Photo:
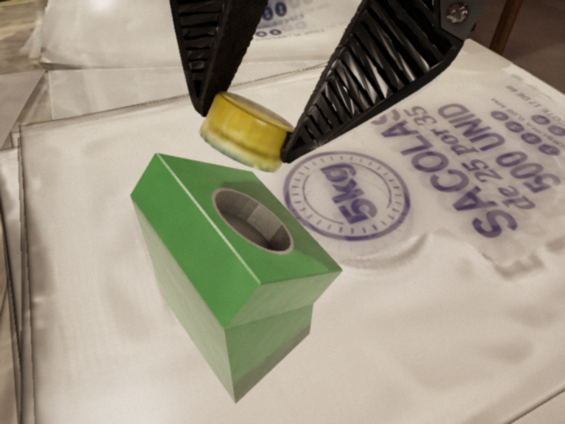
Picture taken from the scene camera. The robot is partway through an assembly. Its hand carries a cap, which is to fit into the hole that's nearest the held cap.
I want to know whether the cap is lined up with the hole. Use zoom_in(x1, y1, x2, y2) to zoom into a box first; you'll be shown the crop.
zoom_in(50, 90, 340, 380)
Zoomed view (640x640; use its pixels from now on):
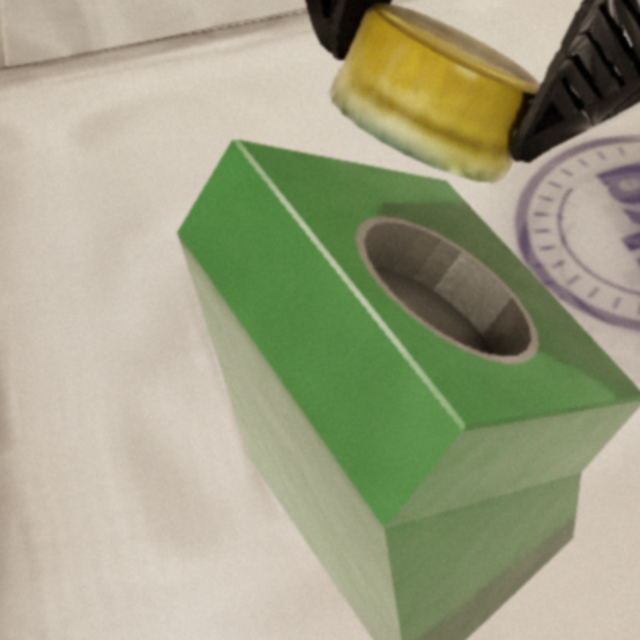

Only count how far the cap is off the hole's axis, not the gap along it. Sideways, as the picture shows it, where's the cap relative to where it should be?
Too far left

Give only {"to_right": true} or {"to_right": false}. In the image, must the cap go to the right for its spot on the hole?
{"to_right": true}

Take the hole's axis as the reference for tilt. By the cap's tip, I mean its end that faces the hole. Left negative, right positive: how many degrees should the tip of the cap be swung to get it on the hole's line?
-8°

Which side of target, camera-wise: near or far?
Far.
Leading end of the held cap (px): (420, 132)
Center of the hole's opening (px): (450, 286)
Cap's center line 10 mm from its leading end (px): (450, 70)
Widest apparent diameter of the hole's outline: 200 px
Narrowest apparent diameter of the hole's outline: 78 px
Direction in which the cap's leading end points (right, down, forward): [-0.45, 0.83, 0.33]
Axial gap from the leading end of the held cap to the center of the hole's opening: 15 mm
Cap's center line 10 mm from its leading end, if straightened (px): (458, 76)
